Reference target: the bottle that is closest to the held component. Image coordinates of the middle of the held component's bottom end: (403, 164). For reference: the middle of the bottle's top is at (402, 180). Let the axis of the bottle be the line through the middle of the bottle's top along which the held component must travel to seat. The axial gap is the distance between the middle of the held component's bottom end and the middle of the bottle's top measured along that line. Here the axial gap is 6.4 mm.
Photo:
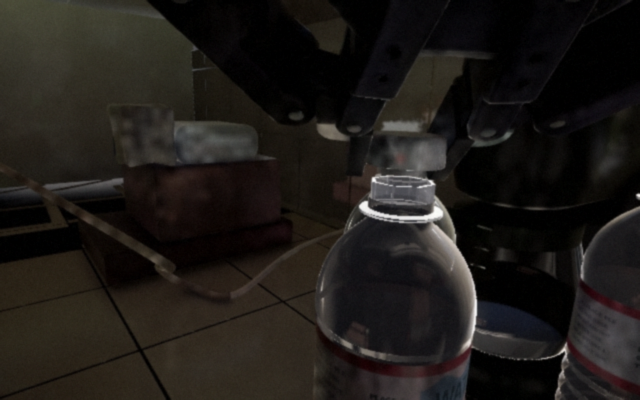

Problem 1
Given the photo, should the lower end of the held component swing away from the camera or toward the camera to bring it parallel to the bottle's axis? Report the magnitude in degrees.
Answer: 0°
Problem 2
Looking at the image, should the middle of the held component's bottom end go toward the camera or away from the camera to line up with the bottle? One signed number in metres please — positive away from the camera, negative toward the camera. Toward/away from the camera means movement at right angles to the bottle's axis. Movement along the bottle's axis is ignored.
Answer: -0.0001
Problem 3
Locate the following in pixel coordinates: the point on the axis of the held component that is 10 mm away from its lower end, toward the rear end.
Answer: (406, 137)
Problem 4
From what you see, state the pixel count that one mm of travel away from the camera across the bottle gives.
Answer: 0.5
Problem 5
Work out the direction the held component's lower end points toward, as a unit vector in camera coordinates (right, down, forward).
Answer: [-0.04, 0.97, 0.25]
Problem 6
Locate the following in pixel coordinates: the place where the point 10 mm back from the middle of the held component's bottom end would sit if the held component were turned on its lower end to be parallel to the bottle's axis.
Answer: (405, 137)
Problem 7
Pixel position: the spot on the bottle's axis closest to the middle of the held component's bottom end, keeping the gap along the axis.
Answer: (403, 164)
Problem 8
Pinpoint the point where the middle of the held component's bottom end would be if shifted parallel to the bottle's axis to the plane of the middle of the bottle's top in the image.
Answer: (402, 180)
